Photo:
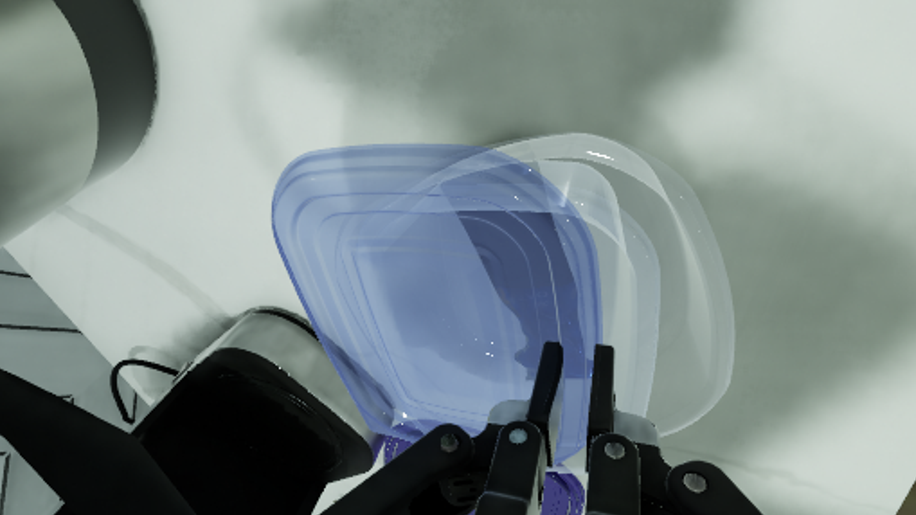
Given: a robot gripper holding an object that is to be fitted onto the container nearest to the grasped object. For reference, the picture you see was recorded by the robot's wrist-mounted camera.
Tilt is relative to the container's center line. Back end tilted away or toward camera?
away
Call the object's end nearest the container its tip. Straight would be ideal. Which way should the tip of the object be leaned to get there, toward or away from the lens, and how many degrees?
Away from the lens, 5°
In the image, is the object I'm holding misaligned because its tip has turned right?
Yes
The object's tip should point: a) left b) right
a
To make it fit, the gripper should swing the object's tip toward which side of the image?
Left
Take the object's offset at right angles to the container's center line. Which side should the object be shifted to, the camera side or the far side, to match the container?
The far side, 9.0 mm.
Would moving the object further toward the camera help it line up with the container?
No
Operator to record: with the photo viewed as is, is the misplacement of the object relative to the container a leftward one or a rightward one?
Leftward
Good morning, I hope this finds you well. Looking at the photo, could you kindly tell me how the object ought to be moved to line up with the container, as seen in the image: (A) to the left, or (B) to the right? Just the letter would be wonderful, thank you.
B
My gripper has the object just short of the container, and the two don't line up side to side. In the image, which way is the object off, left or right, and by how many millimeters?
Left, 26.3 mm
